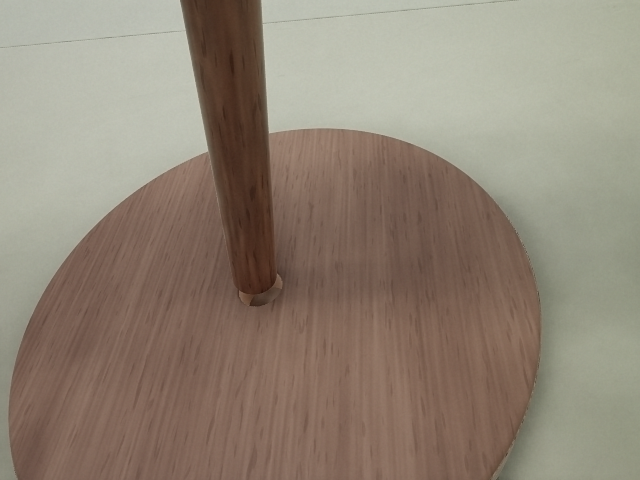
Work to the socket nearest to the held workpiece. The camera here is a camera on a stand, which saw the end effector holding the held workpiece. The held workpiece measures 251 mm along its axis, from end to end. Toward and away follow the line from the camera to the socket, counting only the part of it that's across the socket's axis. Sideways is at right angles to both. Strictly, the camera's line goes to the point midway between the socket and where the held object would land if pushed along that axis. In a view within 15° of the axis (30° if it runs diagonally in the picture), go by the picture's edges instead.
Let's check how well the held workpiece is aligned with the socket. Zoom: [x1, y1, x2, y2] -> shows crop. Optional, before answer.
[170, 170, 340, 340]
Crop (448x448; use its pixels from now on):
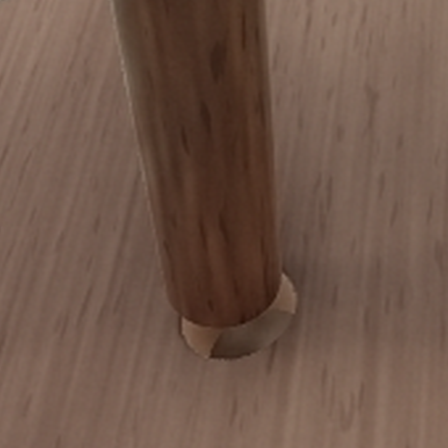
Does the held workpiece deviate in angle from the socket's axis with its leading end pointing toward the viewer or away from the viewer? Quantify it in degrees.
away, 7.0 degrees
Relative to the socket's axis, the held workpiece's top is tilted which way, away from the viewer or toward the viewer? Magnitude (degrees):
toward, 7.0 degrees
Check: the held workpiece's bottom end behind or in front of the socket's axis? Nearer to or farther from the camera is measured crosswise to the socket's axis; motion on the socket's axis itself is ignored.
in front
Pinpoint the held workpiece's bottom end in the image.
(223, 282)
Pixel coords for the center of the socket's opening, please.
(236, 305)
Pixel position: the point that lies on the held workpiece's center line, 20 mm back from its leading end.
(207, 156)
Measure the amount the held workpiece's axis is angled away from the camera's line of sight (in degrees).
35.2 degrees
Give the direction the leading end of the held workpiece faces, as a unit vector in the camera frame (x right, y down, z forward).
[-0.04, 0.64, 0.77]
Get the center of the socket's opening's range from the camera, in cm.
13.2 cm
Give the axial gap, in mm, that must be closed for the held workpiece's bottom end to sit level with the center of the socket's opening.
5.2 mm
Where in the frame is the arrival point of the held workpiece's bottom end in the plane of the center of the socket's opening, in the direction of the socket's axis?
(237, 310)
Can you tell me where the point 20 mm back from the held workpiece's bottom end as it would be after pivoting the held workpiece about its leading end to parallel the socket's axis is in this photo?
(158, 155)
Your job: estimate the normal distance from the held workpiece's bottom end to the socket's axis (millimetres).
0.7 mm
